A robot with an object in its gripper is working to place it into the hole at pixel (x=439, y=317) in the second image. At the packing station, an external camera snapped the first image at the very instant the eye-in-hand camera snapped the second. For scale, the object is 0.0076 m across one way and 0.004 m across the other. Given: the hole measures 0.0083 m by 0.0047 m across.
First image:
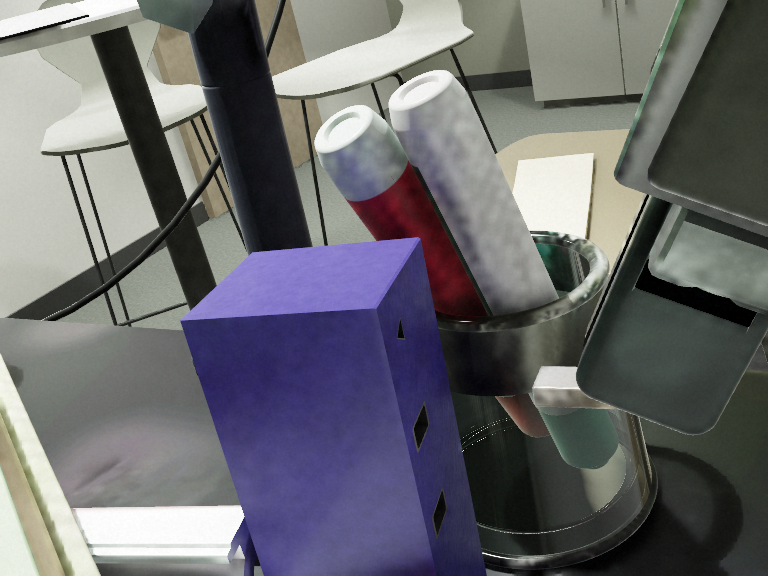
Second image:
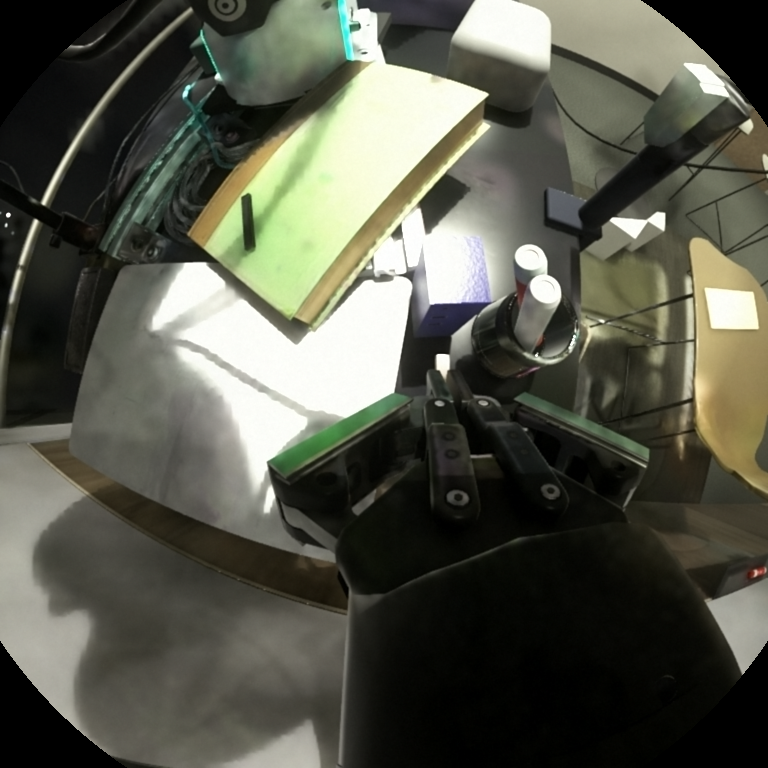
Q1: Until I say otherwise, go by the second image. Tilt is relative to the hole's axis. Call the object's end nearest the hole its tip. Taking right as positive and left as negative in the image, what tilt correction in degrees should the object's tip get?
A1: -5°
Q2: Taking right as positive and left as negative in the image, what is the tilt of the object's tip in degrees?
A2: 5°
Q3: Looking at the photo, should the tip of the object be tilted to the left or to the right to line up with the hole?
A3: To the left.
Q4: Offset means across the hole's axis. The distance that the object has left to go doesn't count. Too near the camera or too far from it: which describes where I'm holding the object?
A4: Too near the camera.
